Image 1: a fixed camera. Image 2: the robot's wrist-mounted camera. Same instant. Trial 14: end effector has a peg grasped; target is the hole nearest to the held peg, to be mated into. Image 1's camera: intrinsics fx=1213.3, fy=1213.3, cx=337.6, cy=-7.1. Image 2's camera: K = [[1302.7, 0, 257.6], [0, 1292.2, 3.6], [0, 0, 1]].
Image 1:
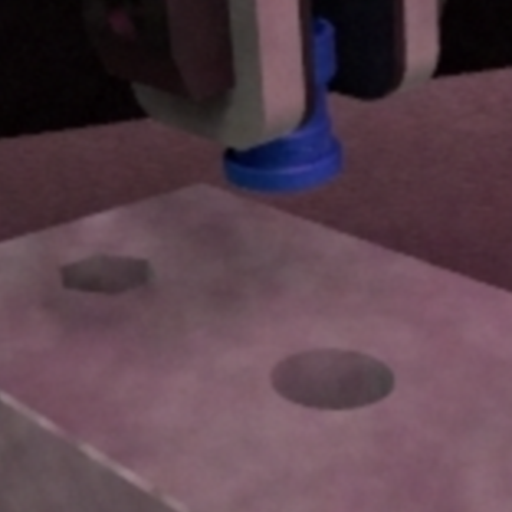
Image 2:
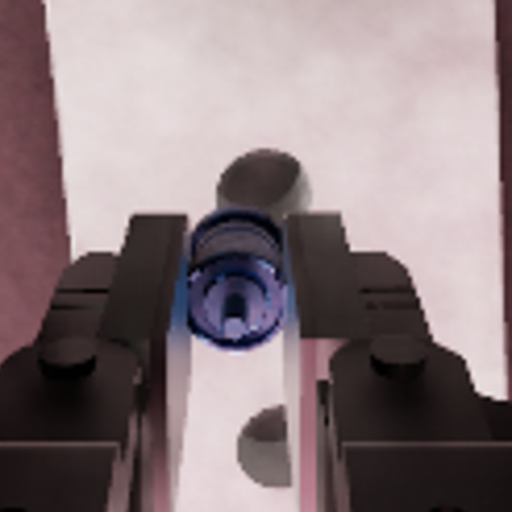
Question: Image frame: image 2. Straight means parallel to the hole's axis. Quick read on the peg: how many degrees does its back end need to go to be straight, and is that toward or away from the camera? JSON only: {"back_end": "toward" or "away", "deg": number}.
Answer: {"back_end": "away", "deg": 3}
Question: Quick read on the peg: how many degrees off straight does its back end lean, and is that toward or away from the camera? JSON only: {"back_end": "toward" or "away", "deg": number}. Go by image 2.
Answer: {"back_end": "toward", "deg": 3}
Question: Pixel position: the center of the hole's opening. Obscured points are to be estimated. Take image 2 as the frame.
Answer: [264, 195]
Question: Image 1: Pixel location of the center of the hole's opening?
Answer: [332, 377]
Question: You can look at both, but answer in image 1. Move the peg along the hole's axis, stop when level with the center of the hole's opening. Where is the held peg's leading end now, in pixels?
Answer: [278, 388]
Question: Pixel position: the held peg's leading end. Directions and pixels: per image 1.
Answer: [283, 170]
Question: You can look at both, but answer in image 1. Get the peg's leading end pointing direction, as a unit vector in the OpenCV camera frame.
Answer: [0.06, 0.97, 0.24]
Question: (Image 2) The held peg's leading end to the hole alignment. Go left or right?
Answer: Right
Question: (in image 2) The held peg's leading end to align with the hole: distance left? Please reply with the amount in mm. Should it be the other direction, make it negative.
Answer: -6
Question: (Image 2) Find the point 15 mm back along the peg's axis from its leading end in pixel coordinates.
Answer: [235, 300]
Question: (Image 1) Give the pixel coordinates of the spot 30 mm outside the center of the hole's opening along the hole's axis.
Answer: [340, 125]
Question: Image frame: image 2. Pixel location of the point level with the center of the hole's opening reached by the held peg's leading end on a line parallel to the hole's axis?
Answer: [221, 183]
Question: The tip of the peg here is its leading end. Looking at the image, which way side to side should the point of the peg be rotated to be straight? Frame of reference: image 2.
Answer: Left
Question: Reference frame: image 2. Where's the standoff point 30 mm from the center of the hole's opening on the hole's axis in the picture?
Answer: [291, 279]
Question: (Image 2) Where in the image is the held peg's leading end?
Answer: [237, 251]
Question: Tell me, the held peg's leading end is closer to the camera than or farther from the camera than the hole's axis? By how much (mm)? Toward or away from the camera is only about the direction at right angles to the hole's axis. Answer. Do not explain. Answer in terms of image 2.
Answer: 4 mm closer
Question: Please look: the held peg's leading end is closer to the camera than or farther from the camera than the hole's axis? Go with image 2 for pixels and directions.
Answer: Closer
